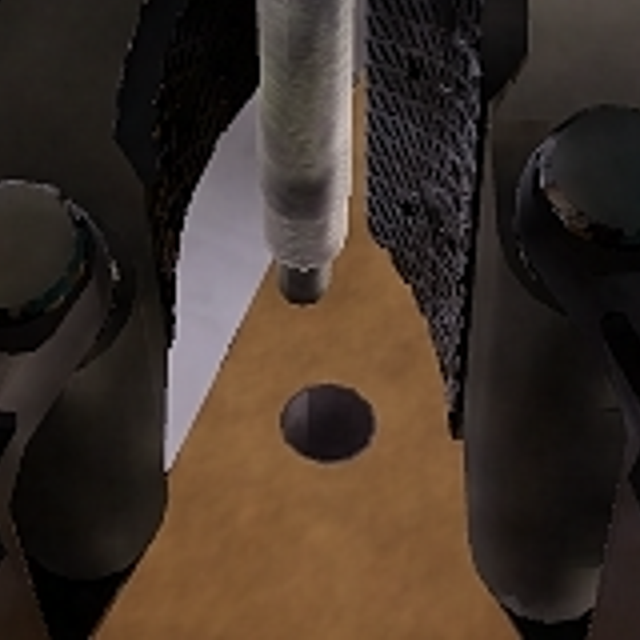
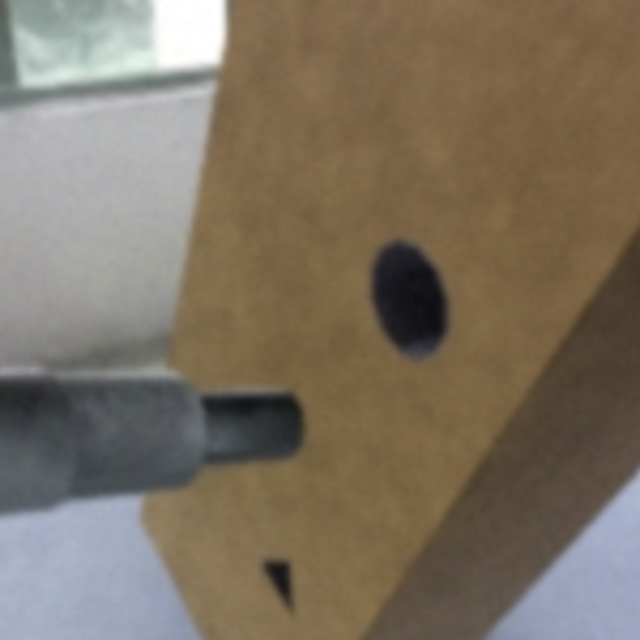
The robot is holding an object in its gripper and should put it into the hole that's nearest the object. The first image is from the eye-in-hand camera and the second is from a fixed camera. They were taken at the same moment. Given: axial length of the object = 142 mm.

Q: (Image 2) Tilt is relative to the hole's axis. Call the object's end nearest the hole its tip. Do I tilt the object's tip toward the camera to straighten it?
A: Yes.

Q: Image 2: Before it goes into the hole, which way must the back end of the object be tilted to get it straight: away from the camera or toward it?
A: The back end must be tilted 11° away from the camera.

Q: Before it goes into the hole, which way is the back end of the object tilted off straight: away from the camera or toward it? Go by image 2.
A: The back end is tilted 11° toward the camera.

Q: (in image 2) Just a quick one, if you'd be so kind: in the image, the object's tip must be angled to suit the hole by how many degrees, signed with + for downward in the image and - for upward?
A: -13°

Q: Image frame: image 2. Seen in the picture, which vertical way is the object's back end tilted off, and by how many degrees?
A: Up, 13°

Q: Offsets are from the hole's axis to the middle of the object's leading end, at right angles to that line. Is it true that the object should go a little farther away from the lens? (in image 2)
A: No

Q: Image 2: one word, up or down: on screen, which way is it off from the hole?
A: down

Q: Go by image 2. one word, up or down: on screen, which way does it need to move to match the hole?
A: up
